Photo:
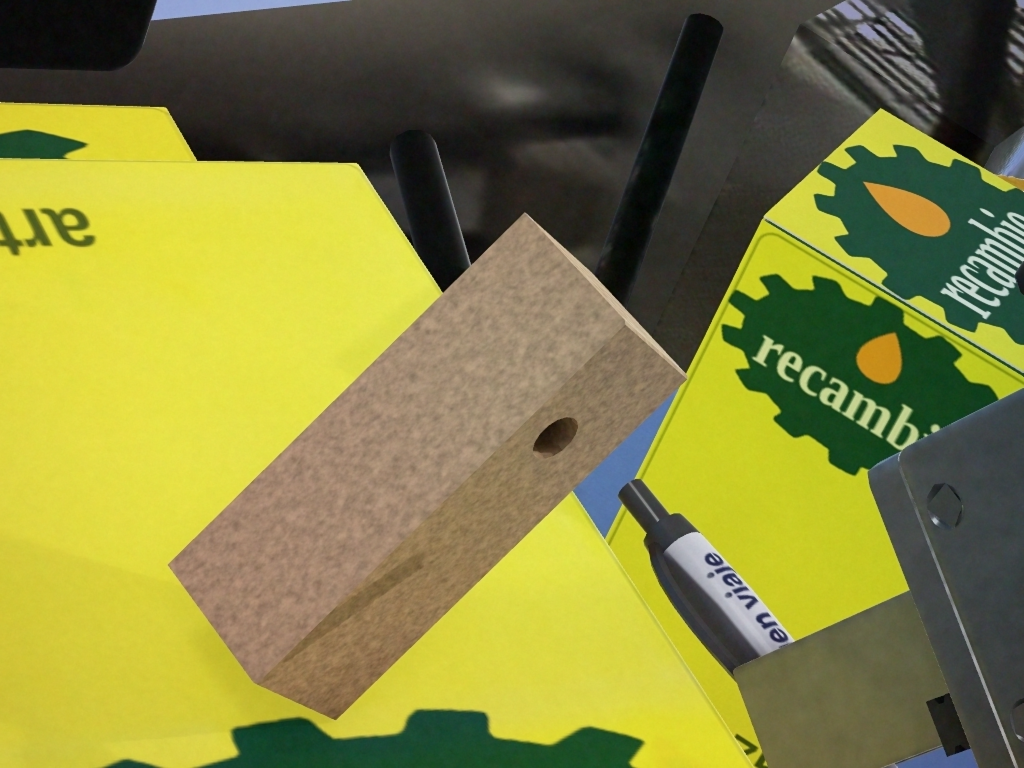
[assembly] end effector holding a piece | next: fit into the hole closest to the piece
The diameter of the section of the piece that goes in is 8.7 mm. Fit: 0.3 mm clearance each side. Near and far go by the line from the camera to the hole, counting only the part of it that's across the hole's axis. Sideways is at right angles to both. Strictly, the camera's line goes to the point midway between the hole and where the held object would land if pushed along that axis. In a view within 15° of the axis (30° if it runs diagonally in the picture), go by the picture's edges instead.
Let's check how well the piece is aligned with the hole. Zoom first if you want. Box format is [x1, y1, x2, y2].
[410, 340, 710, 640]
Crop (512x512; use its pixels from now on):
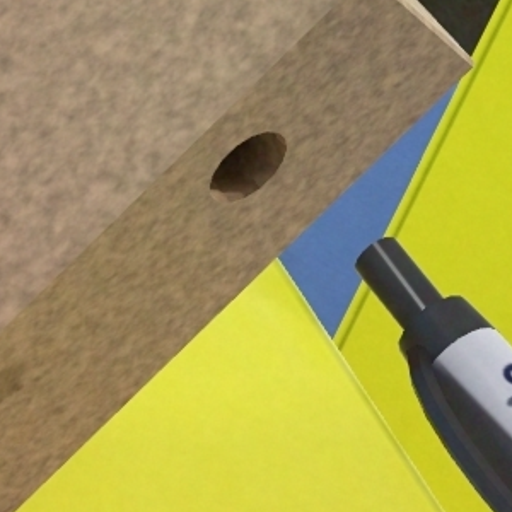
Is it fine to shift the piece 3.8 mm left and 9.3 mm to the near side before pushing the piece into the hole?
No. Swing the piece's back end 2 degrees right and 2 degrees to the near side, pivoting on its leading end. Then make that move, and slide it straight in.
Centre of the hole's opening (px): (248, 167)
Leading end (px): (375, 254)
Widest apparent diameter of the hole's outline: 93 px
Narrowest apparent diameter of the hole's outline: 47 px
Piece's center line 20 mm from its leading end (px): (490, 396)
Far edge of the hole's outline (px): (263, 185)
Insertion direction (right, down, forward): [-0.56, -0.64, 0.53]
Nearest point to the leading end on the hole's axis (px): (317, 246)
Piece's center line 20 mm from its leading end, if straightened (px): (494, 389)
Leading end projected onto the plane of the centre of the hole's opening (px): (306, 176)
